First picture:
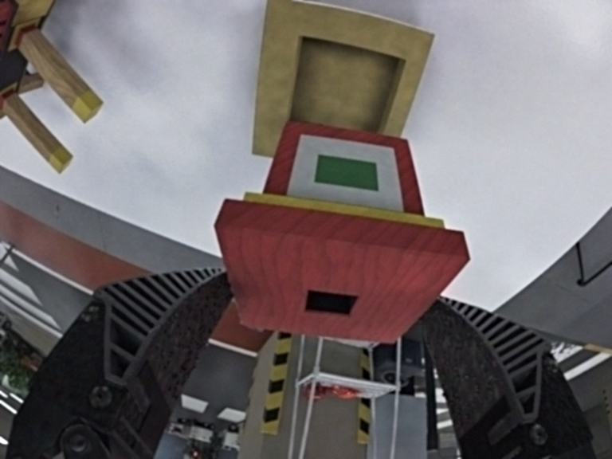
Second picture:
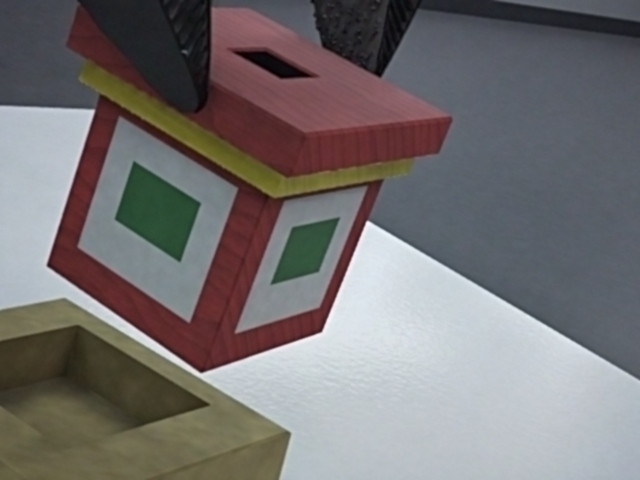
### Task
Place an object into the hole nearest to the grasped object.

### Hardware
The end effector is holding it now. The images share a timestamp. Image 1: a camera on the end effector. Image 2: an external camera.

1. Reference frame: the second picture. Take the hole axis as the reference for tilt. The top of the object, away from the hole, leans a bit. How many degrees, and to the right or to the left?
6° to the right
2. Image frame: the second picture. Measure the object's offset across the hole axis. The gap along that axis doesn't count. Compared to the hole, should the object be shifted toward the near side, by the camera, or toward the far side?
Toward the far side, 14.7 mm.
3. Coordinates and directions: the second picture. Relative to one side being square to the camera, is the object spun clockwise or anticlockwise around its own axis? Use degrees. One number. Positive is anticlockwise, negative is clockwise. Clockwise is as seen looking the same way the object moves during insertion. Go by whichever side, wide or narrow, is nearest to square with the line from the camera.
-32
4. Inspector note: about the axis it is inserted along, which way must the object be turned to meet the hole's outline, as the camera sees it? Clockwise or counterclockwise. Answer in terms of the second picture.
clockwise
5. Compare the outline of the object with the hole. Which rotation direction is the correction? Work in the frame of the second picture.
Clockwise
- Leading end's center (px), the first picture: (339, 175)
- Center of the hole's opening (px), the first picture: (342, 94)
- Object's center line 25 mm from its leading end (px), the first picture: (337, 212)
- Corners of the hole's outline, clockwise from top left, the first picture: (299, 35), (406, 59), (378, 149), (284, 129)
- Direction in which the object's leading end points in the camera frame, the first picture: [0.12, -0.77, 0.63]
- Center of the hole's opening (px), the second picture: (72, 380)
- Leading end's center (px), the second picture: (187, 301)
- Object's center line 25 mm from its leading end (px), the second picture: (218, 217)
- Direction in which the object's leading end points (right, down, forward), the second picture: [-0.34, 0.87, 0.35]
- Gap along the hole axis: 36.2 mm
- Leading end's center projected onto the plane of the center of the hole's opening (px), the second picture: (159, 423)
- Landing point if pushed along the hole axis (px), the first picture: (340, 142)
